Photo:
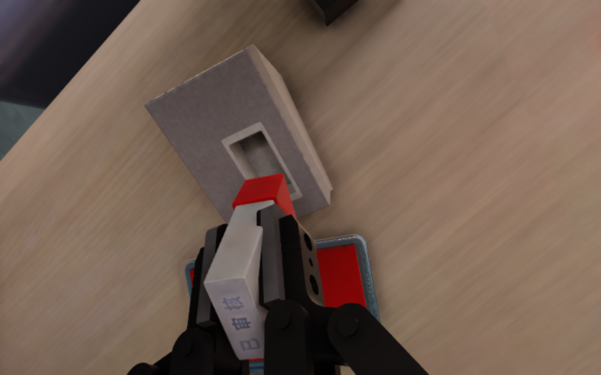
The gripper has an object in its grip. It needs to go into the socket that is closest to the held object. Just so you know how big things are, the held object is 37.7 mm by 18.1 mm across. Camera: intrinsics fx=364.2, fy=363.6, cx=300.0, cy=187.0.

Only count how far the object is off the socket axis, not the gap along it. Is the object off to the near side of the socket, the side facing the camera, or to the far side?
far

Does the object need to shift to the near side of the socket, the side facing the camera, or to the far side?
near

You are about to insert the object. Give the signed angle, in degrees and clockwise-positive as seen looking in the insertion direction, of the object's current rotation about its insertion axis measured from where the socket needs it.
+13°

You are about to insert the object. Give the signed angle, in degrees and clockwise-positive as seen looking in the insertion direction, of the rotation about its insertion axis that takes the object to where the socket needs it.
-13°

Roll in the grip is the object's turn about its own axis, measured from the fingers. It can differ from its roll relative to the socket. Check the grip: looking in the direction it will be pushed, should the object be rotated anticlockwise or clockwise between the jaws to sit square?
It should be rotated anticlockwise between the jaws.

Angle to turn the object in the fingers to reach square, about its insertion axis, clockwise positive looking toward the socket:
-12°

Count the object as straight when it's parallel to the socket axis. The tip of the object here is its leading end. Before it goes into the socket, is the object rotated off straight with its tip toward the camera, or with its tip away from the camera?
It's rotated with its tip away from the camera.

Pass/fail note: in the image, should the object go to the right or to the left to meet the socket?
To the left

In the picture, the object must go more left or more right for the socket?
More left

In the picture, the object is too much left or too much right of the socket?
Too much right

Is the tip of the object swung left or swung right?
It's swung right.
